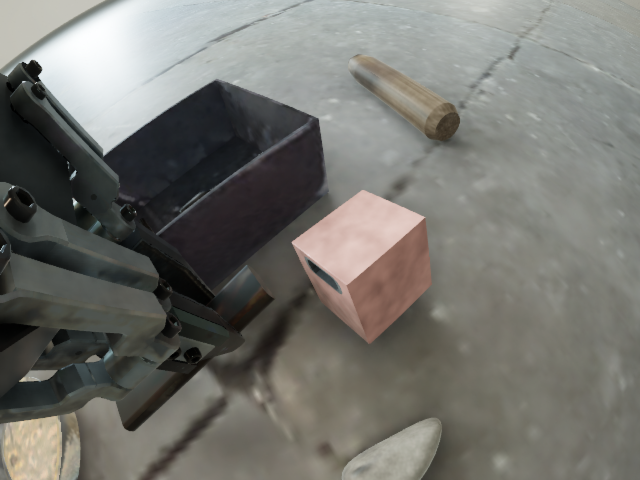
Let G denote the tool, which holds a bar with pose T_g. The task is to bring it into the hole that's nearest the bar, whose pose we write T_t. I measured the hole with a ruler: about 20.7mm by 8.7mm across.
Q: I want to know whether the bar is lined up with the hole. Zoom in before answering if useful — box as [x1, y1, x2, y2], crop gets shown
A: [180, 160, 370, 350]
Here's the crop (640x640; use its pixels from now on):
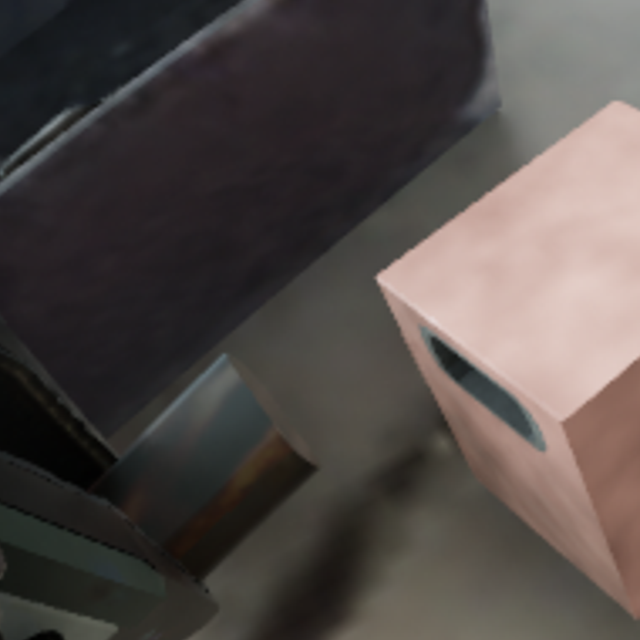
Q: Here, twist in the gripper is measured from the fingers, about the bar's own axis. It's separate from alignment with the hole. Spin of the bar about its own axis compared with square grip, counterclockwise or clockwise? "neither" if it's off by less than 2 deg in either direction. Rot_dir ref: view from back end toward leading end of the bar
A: Counterclockwise
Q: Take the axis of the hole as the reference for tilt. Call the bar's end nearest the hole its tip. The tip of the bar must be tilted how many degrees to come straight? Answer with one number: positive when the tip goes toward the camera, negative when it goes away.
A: -14°
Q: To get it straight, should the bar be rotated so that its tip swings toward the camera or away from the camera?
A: Away from the camera
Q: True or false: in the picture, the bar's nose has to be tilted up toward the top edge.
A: False
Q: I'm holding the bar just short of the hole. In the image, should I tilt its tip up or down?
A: Down
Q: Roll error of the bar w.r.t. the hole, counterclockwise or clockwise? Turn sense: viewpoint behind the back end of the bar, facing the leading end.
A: Clockwise
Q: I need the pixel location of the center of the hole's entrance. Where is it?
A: [480, 387]
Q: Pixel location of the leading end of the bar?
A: [272, 408]
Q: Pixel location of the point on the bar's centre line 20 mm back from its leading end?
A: [159, 517]
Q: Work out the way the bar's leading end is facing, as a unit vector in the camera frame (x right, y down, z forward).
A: [0.72, -0.69, 0.06]
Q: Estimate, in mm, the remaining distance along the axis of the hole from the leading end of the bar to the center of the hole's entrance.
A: 21.8 mm
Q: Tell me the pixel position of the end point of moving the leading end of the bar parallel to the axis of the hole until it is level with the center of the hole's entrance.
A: [411, 302]
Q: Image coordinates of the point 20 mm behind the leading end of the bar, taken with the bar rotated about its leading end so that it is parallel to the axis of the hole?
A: [141, 507]
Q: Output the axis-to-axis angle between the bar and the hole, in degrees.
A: 16 deg
